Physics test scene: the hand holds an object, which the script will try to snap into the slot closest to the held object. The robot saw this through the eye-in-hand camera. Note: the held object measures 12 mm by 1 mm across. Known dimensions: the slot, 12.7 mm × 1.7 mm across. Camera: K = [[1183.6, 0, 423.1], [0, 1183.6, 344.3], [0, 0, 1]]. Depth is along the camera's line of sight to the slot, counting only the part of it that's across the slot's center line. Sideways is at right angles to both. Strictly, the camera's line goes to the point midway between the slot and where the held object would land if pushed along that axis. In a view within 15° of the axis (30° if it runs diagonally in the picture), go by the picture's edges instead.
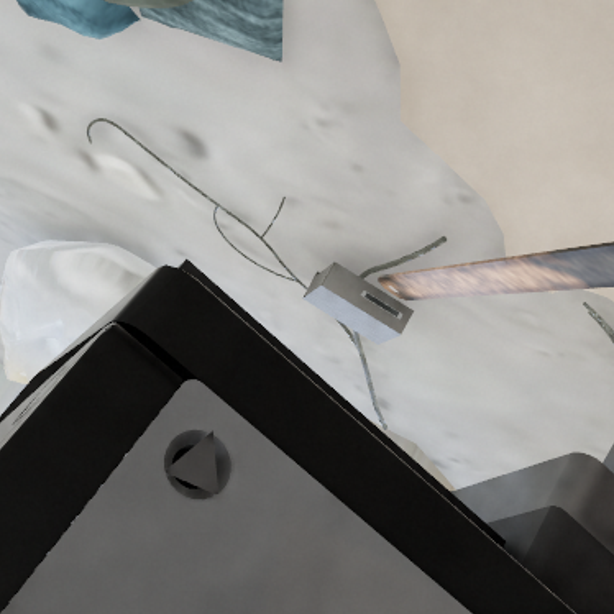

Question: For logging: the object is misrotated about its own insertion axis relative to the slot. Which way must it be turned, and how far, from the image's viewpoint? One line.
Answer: counterclockwise 6 degrees
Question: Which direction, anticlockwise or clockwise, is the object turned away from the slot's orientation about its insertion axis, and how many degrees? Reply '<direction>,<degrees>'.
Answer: clockwise,6
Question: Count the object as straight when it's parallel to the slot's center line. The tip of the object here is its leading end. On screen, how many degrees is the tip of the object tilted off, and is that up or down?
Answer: 7°, up
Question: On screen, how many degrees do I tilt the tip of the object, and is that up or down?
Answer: 7°, down
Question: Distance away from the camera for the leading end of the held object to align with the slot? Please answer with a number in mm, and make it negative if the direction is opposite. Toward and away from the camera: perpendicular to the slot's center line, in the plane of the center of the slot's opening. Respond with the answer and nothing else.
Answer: -3
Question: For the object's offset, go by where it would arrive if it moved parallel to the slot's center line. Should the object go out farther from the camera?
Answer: No
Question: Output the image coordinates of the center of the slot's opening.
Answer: (382, 304)
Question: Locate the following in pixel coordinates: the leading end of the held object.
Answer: (387, 288)
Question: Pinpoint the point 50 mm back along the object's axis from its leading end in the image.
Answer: (437, 283)
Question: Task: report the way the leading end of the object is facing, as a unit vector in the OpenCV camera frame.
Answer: [-0.31, -0.02, 0.95]
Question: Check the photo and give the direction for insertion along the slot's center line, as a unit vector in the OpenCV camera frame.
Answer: [-0.31, 0.11, 0.95]
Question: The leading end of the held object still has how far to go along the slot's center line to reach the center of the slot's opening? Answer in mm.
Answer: 3 mm
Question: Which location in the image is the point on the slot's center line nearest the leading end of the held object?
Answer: (384, 303)
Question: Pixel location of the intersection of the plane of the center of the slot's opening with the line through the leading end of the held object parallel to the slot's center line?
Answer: (385, 290)
